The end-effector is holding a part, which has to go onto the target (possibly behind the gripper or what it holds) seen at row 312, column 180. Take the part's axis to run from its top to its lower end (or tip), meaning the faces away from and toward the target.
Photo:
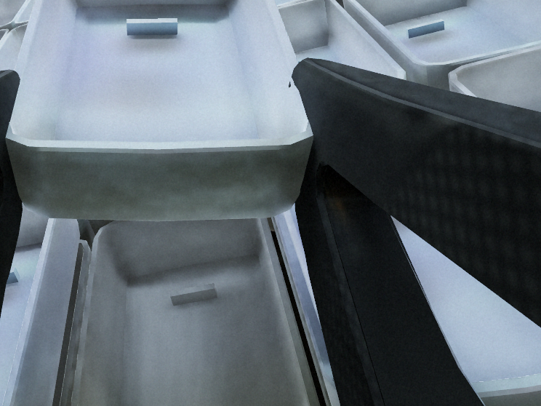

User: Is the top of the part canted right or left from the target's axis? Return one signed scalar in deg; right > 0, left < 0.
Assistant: 12

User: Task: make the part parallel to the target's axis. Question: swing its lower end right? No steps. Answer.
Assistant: yes

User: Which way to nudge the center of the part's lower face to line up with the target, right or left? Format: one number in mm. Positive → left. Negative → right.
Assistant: 7.9

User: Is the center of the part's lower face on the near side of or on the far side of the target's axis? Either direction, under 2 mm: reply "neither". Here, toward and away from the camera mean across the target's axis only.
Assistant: far side

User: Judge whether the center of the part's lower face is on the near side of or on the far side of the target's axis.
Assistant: far side

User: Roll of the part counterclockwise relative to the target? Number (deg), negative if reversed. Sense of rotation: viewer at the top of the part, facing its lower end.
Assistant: -1

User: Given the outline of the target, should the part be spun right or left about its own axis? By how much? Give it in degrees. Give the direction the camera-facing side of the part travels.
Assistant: right, 1 degree

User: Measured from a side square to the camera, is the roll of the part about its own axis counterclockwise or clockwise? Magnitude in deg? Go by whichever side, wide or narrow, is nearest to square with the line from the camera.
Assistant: counterclockwise, 1 degree

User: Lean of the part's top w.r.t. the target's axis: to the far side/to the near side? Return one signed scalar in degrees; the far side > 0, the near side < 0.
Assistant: -16
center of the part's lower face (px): x=153, y=95
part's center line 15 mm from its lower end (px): x=153, y=24
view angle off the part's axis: 49 degrees
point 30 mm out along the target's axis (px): x=133, y=182
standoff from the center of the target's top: 37.7 mm
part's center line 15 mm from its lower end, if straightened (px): x=129, y=18
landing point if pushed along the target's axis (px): x=204, y=254
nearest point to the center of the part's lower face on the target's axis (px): x=119, y=143
